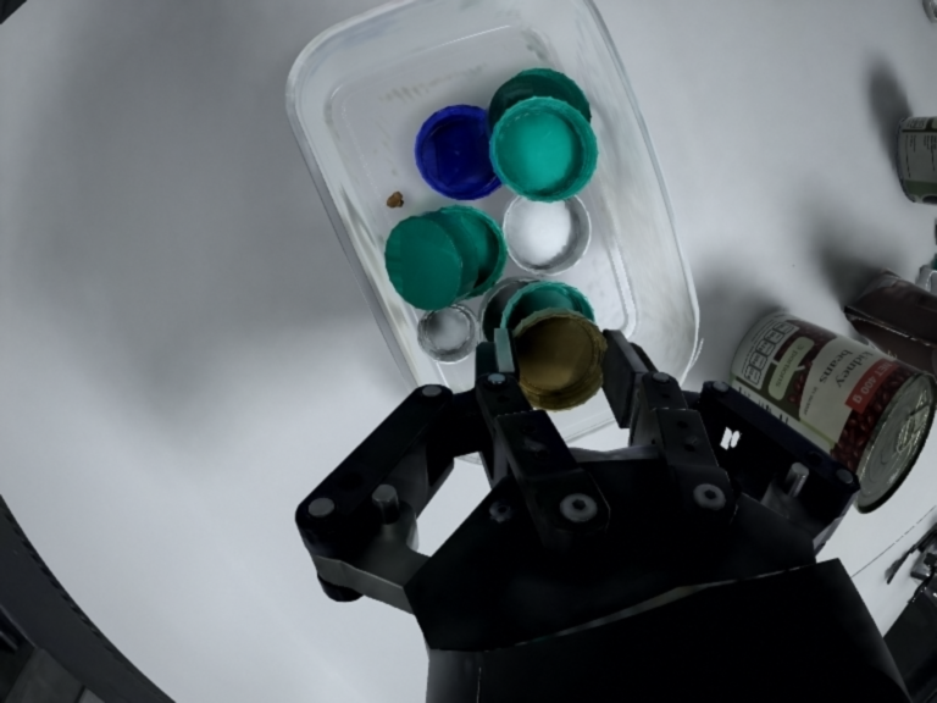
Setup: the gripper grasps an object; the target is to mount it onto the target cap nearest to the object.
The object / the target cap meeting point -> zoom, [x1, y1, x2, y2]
[440, 230, 630, 420]
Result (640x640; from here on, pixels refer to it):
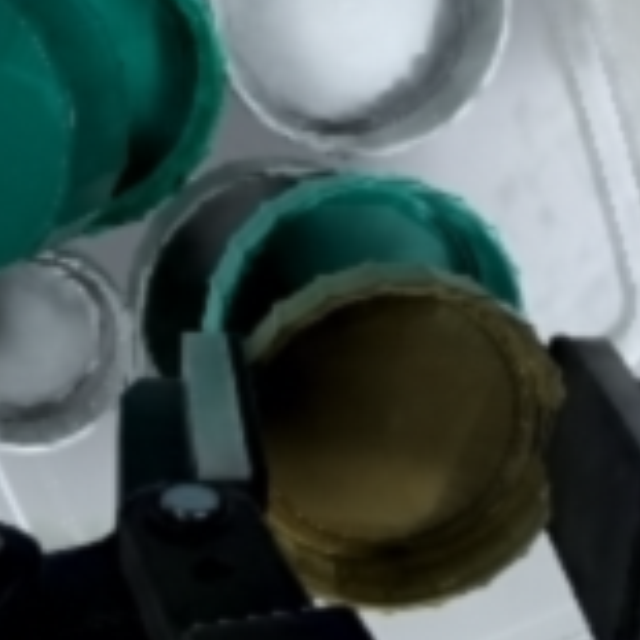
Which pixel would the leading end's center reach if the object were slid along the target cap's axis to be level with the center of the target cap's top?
[359, 389]
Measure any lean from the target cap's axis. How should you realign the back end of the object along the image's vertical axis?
Tilt it up
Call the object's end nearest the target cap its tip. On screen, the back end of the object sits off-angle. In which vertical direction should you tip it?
Up
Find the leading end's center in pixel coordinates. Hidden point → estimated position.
[384, 418]
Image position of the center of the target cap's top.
[376, 342]
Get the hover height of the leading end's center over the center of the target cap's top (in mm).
11
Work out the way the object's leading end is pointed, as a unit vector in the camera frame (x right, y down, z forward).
[0.03, -0.37, 0.93]
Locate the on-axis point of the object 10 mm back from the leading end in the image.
[398, 451]
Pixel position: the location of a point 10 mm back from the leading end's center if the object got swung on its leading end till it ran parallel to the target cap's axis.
[409, 447]
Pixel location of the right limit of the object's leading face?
[546, 420]
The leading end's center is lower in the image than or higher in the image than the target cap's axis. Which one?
Lower
